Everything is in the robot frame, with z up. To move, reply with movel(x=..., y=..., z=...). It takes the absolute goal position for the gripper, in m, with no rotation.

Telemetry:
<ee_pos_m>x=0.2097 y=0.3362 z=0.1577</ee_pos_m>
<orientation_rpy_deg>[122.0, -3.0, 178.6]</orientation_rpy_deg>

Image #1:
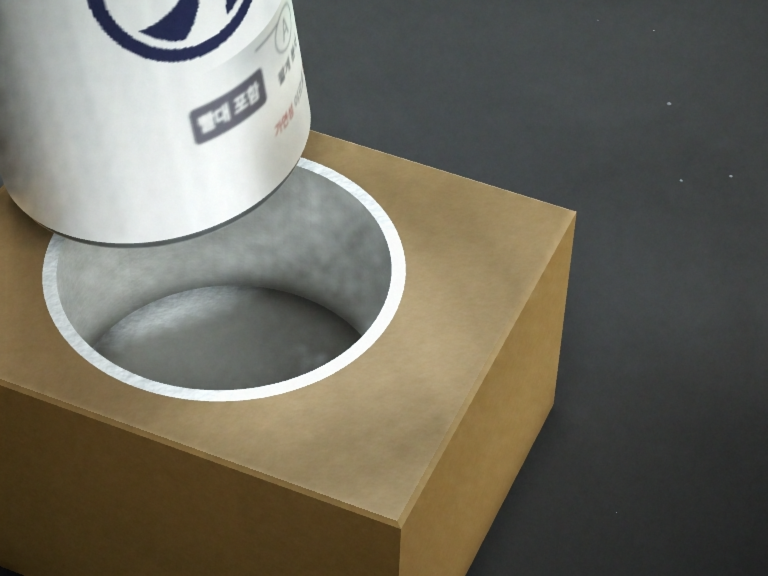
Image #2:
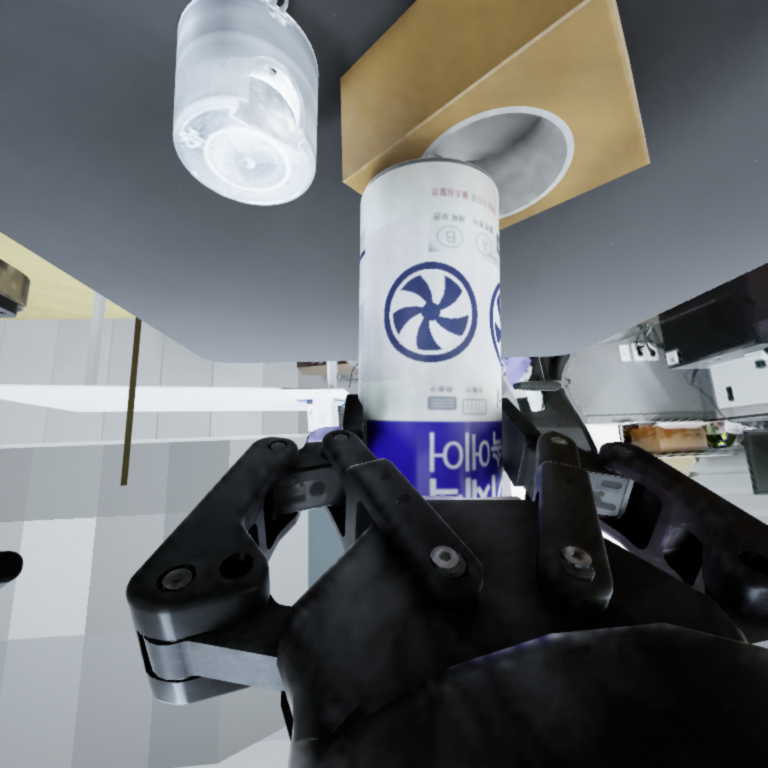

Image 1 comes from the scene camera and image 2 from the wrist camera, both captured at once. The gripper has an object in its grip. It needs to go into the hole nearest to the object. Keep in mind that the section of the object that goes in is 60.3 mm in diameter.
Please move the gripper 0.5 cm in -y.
movel(x=0.2097, y=0.3312, z=0.1577)

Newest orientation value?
[122.0, -3.0, 178.6]

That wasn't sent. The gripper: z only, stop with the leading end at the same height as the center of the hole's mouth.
movel(x=0.2097, y=0.3362, z=0.1488)
